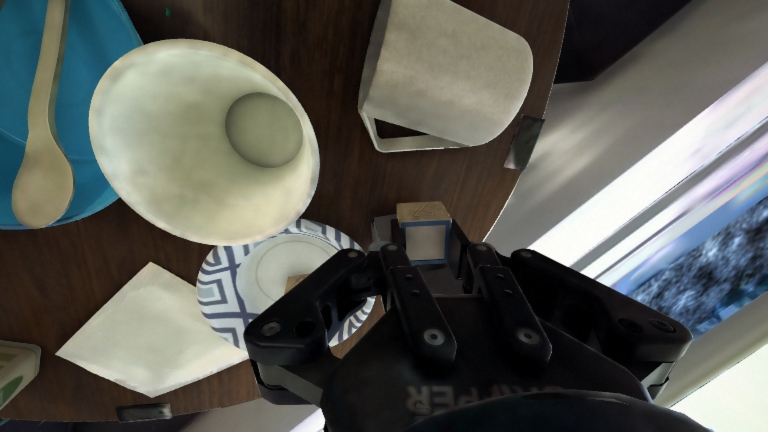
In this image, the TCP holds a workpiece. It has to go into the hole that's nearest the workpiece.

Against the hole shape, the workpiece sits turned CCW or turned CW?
CW

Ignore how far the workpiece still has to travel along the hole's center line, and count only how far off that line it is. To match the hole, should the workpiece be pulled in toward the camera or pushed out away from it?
Pushed out

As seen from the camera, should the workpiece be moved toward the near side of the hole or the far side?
far

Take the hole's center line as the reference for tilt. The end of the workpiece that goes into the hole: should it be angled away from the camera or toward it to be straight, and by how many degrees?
Away from the camera, 16°

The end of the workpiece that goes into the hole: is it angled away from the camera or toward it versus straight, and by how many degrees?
Toward the camera, 16°

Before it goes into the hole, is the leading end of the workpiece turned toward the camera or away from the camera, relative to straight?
toward
